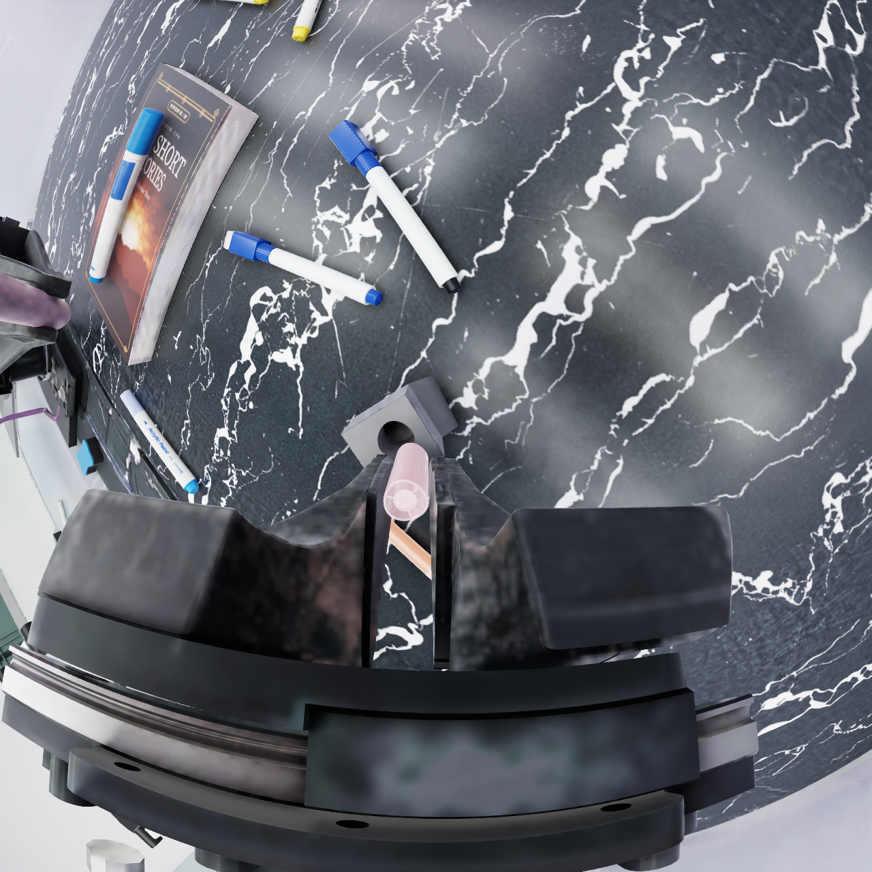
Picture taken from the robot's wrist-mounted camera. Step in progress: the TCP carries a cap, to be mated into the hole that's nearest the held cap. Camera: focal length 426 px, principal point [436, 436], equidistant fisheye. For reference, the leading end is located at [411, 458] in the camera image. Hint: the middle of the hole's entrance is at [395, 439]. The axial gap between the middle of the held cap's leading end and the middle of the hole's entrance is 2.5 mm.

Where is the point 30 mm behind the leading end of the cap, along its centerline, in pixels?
[407, 489]

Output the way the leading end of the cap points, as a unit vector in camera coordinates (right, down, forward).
[-0.01, -0.26, 0.97]

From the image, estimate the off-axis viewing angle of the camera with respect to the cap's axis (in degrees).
18°

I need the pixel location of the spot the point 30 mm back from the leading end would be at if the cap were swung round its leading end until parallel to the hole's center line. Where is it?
[408, 489]

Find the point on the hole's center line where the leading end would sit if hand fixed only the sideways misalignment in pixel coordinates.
[395, 441]

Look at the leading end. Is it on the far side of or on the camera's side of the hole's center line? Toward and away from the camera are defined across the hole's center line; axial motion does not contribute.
Far side

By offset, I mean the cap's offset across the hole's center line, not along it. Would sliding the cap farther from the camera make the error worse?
Yes
